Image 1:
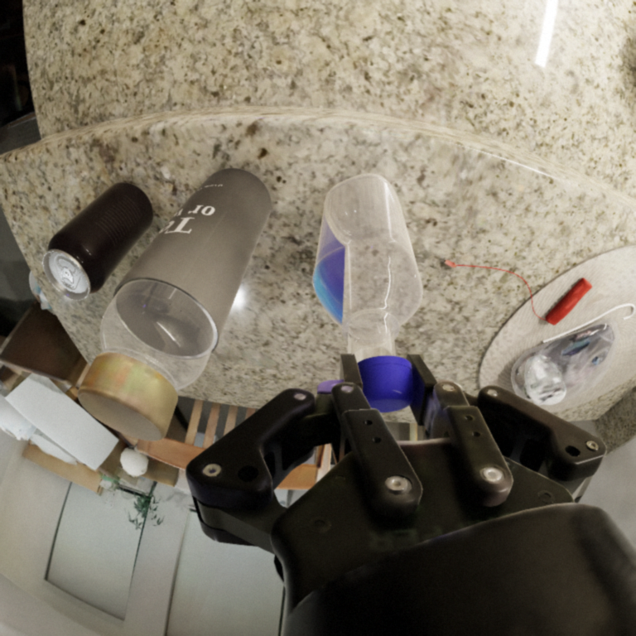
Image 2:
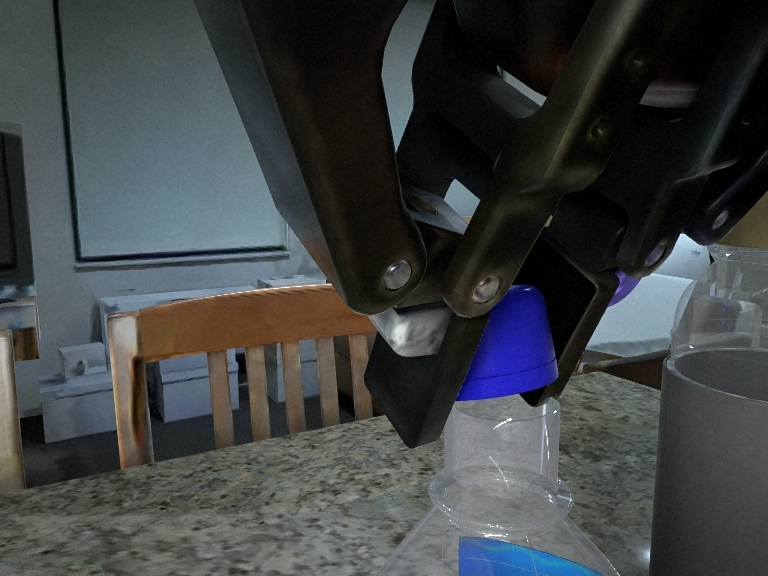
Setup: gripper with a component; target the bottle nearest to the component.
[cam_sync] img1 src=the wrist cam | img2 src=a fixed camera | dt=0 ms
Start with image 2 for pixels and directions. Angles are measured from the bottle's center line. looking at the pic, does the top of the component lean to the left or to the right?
left
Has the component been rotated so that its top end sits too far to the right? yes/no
no
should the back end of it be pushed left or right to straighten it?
right
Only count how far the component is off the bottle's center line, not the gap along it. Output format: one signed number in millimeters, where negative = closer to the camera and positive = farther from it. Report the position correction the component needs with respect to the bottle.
4
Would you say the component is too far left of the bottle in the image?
Yes
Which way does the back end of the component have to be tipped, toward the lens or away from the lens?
Toward the lens
